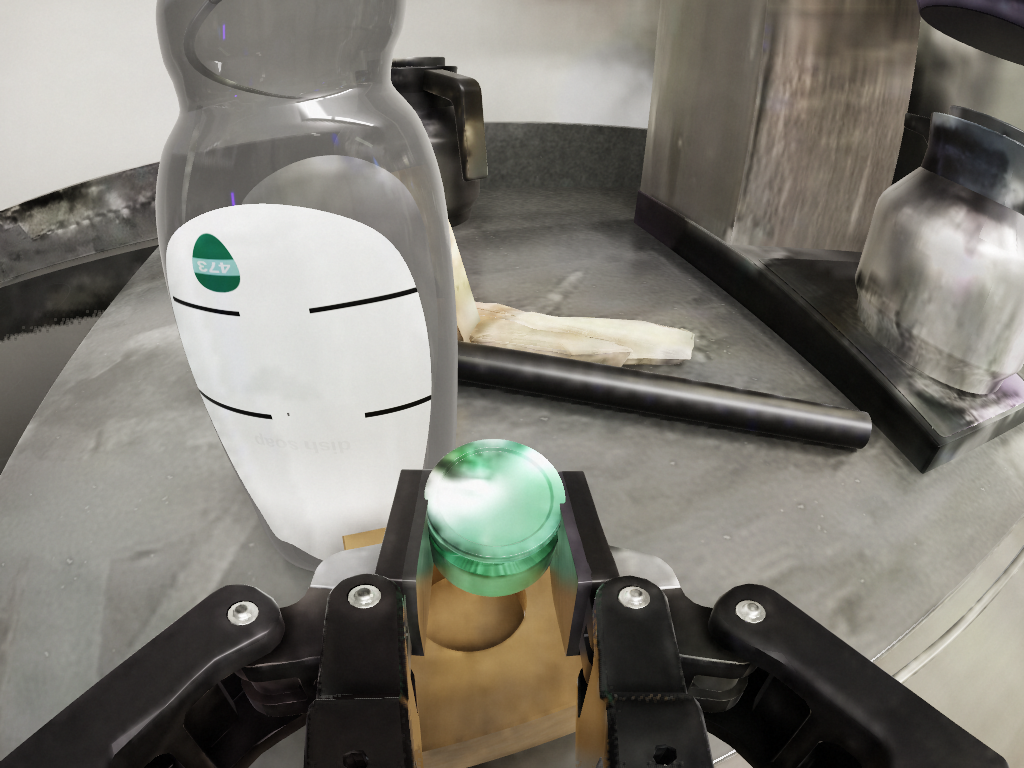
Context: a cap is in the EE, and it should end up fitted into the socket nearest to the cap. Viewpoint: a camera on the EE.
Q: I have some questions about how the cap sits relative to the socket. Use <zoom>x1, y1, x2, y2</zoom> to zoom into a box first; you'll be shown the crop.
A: <zoom>330, 430, 640, 740</zoom>
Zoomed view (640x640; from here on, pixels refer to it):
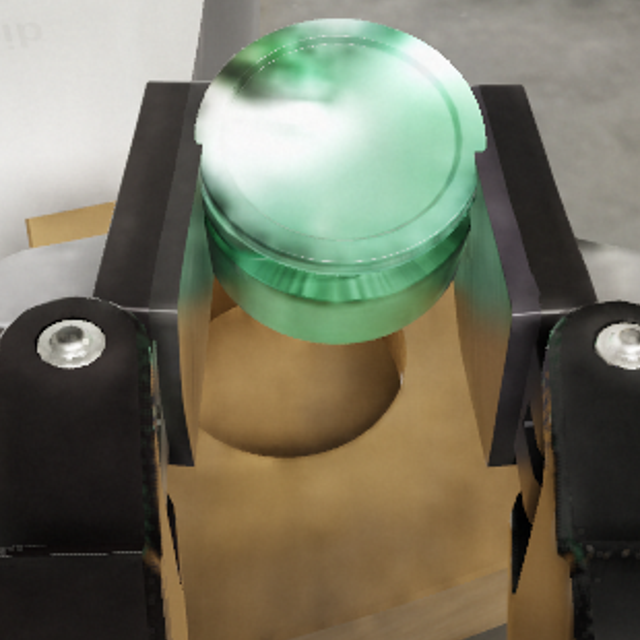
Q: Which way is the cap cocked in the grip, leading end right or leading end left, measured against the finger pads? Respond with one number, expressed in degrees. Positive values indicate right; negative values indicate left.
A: 0
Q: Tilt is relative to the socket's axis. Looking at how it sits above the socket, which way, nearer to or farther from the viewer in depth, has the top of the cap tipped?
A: Toward the viewer
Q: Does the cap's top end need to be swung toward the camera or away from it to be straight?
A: The top end needs to be swung away from the camera.
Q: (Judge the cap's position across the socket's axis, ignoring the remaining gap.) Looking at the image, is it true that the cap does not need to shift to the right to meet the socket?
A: Yes
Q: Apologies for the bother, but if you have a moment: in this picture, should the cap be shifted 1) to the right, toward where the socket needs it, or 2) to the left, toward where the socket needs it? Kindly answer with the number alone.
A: 2
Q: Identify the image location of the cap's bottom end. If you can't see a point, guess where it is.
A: (334, 222)
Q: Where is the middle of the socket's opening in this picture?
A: (284, 349)
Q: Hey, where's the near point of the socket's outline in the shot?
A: (285, 457)
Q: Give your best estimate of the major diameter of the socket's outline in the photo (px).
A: 242 px
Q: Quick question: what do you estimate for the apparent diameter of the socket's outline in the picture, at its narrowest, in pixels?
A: 204 px
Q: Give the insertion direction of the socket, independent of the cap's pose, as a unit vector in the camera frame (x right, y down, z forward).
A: [-0.04, 0.81, 0.58]
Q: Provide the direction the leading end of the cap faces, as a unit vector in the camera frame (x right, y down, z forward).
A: [-0.05, 0.70, 0.71]
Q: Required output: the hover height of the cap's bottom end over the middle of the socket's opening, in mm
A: 28.6 mm
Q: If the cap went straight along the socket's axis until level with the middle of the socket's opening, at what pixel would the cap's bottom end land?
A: (332, 345)
